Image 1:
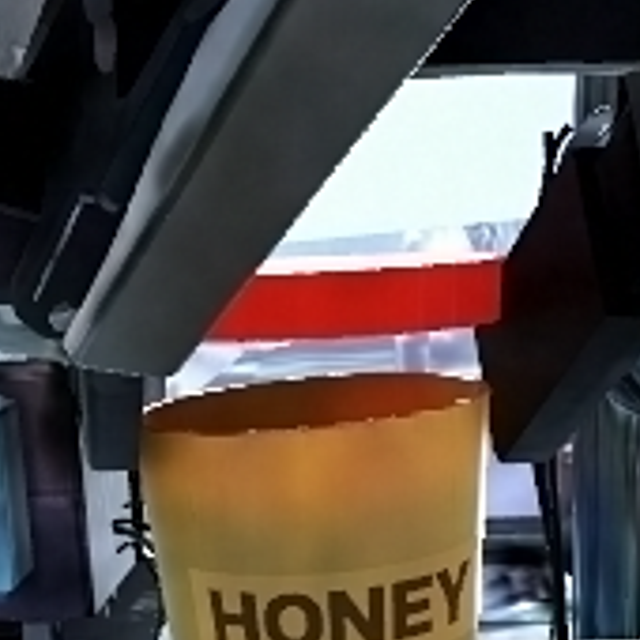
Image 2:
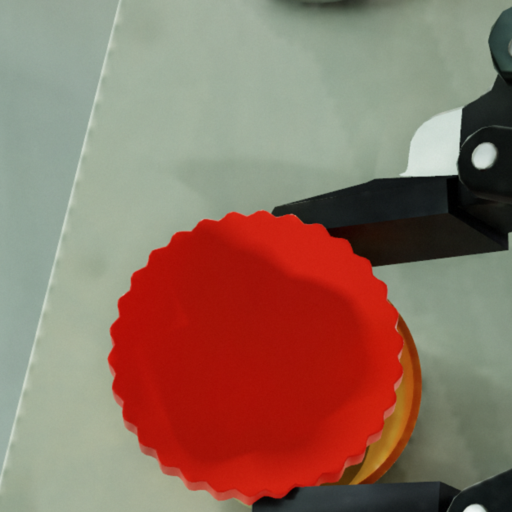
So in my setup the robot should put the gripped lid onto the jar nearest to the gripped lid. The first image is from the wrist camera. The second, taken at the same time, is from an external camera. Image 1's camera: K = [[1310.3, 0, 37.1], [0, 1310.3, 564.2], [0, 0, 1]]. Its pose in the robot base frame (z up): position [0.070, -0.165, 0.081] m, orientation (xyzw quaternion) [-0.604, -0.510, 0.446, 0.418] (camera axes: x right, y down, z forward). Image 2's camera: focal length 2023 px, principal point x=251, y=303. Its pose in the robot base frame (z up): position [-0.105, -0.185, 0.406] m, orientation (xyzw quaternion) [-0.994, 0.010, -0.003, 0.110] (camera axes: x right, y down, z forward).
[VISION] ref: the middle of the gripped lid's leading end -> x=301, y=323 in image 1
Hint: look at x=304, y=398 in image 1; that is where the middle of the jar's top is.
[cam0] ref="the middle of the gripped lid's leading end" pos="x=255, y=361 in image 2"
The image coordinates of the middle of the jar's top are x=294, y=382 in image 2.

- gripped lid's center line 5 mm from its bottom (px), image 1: x=301, y=284
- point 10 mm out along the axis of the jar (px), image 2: x=295, y=371
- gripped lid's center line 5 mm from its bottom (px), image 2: x=256, y=354
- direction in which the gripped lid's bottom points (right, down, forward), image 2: [0.00, 0.28, 0.96]
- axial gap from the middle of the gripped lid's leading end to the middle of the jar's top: 8.8 mm
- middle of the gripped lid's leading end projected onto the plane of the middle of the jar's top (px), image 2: x=255, y=371
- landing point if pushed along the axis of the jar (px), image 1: x=305, y=390
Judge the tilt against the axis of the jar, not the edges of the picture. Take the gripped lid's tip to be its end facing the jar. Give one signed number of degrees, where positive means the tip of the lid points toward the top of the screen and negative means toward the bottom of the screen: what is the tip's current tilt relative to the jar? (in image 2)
-3.5
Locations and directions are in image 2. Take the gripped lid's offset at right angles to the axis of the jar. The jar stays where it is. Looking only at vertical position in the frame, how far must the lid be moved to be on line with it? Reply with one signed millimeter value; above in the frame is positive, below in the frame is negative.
-2.0 mm
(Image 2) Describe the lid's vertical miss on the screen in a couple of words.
Too far up
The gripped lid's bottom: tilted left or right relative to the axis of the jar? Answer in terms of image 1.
left
